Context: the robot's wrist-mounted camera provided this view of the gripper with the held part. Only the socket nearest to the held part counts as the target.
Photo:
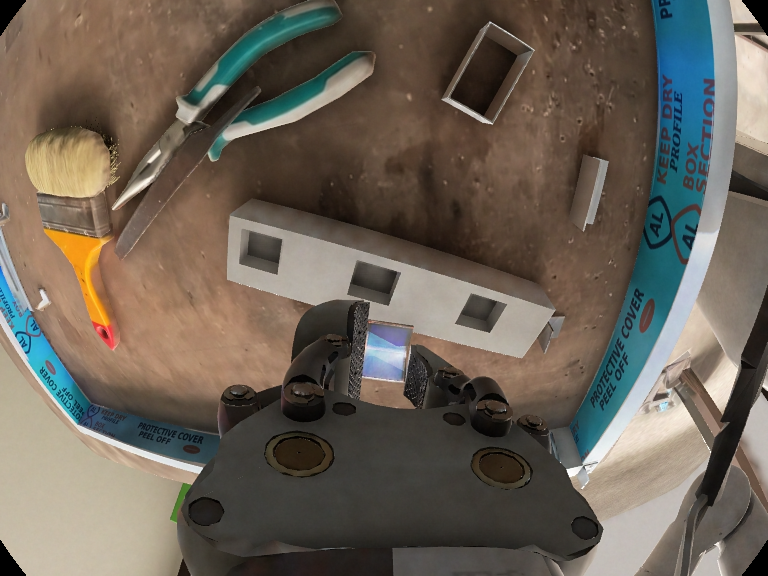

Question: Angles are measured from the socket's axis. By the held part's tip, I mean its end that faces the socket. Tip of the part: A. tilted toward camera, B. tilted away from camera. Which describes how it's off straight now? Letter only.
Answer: A
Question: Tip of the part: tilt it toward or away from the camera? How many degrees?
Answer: Away, 4°
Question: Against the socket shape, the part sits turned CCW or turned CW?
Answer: CCW
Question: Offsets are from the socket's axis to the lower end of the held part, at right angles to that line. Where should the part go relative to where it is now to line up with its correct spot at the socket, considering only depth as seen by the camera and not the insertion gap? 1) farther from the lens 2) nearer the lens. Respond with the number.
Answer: 2
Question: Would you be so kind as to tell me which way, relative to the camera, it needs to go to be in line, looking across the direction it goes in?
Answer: Toward the camera
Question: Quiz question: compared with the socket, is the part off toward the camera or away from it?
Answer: Away from it
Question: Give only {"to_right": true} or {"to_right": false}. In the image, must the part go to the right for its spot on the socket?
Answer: {"to_right": false}
